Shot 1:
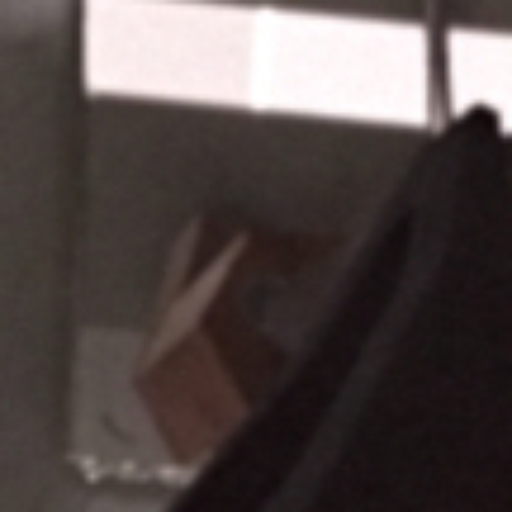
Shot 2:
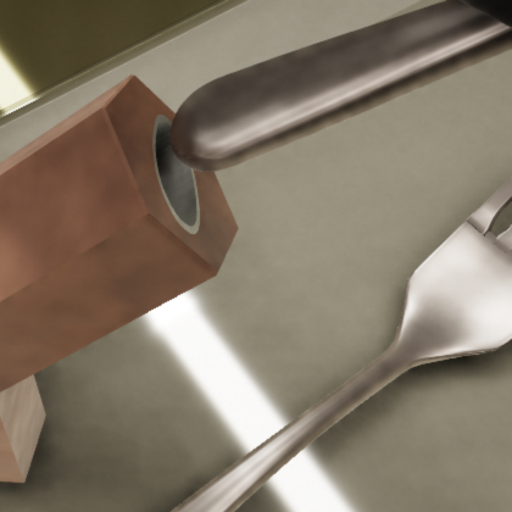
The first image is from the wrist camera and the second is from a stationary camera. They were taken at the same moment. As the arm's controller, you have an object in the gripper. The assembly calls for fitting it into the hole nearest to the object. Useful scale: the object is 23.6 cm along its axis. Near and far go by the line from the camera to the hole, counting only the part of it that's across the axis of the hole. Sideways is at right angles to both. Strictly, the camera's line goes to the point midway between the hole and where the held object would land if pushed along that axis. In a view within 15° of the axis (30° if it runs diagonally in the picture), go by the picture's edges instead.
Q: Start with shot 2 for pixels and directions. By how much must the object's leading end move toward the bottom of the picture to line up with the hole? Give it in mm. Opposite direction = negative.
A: +4.1
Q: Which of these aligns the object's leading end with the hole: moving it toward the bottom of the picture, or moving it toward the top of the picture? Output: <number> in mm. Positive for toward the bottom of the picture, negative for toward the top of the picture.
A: +4.1
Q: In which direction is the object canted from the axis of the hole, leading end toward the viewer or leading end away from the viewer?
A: Toward
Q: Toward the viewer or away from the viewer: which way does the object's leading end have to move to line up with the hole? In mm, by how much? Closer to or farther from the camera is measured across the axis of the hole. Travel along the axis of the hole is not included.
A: Away, 2.5 mm
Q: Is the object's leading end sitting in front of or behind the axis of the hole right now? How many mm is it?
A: In front, 2.5 mm
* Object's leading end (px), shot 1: x=292, y=342
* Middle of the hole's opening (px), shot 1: x=303, y=323
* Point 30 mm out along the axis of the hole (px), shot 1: x=371, y=274
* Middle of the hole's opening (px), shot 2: x=175, y=171
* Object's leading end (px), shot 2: x=171, y=143
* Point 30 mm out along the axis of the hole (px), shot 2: x=341, y=70
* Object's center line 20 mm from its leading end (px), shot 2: x=292, y=94
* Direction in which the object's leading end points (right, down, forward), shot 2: [-0.86, 0.29, 0.42]
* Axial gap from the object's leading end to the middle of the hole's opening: 2.7 mm
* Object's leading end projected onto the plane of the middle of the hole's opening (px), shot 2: x=157, y=151
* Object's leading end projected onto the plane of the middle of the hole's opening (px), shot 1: x=287, y=346
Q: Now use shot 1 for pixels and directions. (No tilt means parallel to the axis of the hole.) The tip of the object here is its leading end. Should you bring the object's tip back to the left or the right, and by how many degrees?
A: The right, 7°
